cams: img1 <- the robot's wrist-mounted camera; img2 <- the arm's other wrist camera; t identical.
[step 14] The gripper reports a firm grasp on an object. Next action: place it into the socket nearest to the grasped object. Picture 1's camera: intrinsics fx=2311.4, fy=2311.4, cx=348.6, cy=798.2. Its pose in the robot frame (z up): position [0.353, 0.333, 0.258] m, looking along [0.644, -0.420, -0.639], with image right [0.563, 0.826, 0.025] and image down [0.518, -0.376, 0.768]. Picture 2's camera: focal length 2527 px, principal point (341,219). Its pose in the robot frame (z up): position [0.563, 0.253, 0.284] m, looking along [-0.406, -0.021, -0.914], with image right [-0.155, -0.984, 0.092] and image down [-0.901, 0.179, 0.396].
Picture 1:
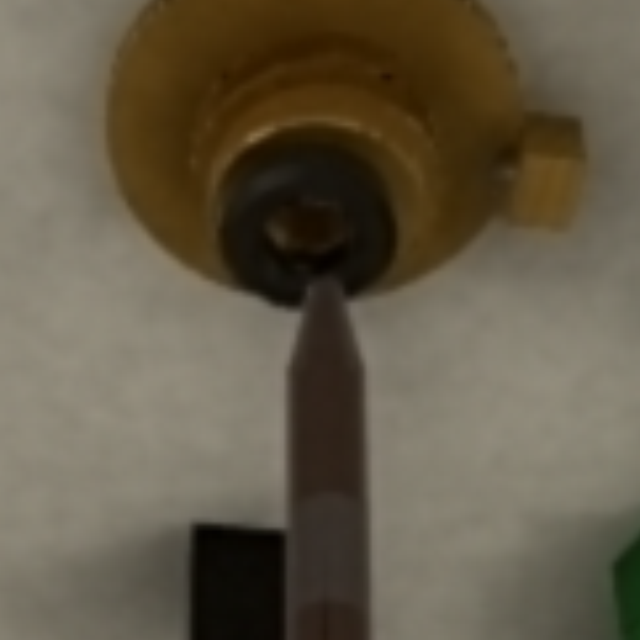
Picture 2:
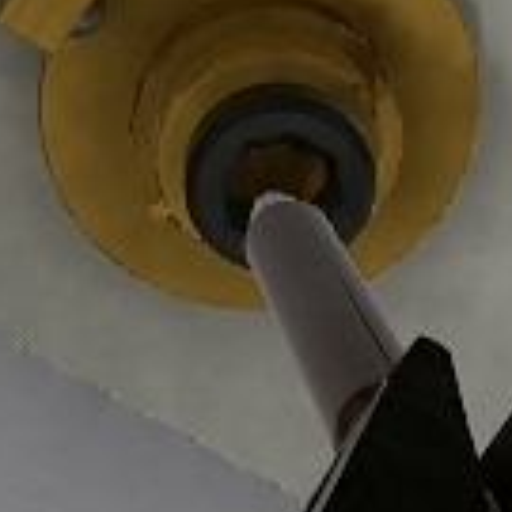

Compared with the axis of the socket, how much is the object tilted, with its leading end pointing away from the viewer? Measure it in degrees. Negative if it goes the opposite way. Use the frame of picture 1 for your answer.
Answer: -9
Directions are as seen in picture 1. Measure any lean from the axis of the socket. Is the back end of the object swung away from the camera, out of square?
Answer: Yes
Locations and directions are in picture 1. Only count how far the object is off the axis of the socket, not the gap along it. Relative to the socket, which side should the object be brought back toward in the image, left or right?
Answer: Left
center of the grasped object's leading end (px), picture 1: (325,289)
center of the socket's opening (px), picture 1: (308,246)
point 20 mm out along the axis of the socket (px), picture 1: (311,377)
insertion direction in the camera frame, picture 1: [-0.03, -0.77, 0.64]
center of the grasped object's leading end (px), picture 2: (271,209)
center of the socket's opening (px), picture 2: (281,190)
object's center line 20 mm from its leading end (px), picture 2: (305,273)
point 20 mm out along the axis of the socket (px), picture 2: (297,280)
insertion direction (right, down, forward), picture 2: [-0.09, -0.40, 0.91]
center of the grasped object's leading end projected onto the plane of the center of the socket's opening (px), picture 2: (267,182)
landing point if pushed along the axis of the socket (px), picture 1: (324,248)
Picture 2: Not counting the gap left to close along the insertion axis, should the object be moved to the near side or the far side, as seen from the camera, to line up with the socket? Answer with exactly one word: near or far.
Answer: far
